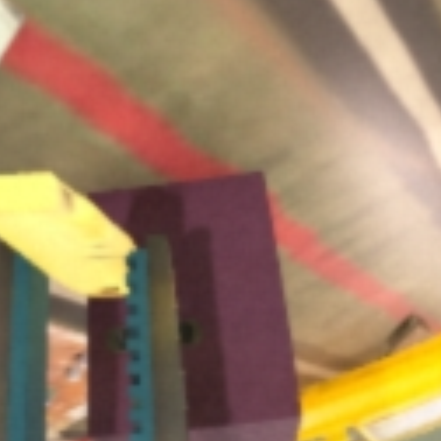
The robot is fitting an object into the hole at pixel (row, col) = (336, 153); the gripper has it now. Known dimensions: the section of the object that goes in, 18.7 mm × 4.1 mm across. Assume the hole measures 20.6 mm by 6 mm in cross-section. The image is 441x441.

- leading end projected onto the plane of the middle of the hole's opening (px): (132, 318)
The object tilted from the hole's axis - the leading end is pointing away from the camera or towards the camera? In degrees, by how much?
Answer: 16° away
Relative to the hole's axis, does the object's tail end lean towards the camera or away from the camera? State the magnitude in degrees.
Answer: 16° towards
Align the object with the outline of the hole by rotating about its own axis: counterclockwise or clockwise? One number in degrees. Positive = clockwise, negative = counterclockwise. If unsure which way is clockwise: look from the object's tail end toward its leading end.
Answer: -1
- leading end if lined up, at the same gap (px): (142, 307)
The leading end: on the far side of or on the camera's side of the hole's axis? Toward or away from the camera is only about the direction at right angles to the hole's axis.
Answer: far side
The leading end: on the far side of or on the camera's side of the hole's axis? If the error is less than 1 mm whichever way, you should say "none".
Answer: far side
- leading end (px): (119, 287)
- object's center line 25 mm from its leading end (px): (100, 271)
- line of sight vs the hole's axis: 22°
